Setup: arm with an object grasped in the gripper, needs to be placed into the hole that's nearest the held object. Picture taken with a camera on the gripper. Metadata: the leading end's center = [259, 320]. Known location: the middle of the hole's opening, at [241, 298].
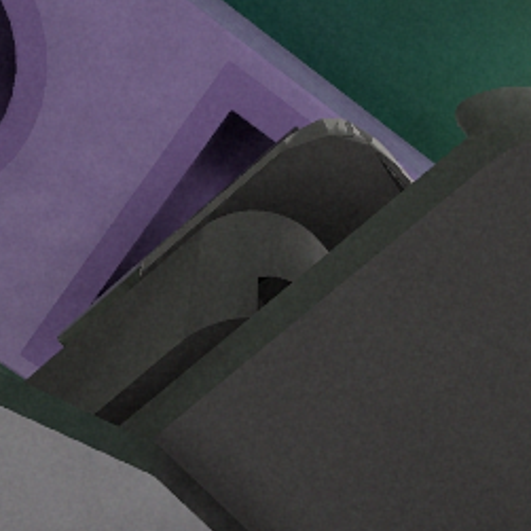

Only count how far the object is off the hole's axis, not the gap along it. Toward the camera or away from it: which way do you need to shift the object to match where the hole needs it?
Away
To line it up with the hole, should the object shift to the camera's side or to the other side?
the other side
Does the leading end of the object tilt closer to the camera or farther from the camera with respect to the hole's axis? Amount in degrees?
Closer, 1.4°
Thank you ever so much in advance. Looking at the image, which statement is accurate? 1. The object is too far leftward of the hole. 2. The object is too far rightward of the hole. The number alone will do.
2
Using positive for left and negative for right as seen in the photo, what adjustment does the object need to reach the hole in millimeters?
+3.7 mm
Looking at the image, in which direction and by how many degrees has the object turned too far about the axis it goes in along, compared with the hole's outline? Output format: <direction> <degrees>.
clockwise 12.1
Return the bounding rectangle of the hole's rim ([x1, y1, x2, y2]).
[61, 109, 423, 468]
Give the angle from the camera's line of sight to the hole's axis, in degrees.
17.7°
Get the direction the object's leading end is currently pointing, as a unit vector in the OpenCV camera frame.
[-0.04, -0.37, 0.93]
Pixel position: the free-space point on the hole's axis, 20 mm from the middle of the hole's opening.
[235, 334]
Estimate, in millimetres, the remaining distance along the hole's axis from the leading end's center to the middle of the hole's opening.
21.0 mm
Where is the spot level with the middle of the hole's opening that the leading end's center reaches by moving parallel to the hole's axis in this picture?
[263, 284]
